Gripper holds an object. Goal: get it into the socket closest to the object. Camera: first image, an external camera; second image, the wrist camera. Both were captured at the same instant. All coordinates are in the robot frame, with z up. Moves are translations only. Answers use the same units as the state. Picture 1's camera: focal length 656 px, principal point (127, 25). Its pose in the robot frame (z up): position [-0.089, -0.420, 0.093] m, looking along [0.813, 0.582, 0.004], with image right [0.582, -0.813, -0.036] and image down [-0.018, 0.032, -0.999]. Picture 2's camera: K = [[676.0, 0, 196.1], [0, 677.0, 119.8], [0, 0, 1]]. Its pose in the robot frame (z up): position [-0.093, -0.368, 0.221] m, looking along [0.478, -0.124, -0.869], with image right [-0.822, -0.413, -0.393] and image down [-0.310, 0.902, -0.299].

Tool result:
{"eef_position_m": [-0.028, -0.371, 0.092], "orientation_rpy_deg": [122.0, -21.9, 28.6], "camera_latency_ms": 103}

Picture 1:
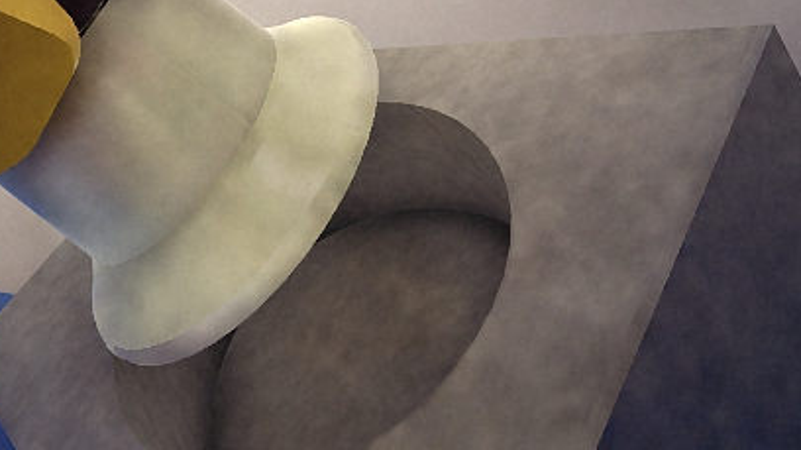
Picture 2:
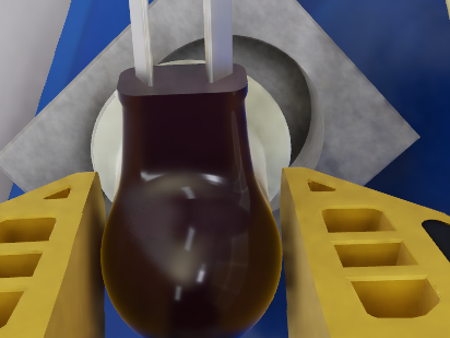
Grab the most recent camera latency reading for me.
103 ms
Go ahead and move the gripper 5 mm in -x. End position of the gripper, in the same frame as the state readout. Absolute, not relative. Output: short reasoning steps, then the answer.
Now at [-0.028, -0.371, 0.092]
Move by [-0.005, 0.000, 0.000]
x: -0.028 - 0.005 = -0.033
y: -0.371 + 0.000 = -0.371
z: 0.092 + 0.000 = 0.092
Answer: [-0.033, -0.371, 0.092]
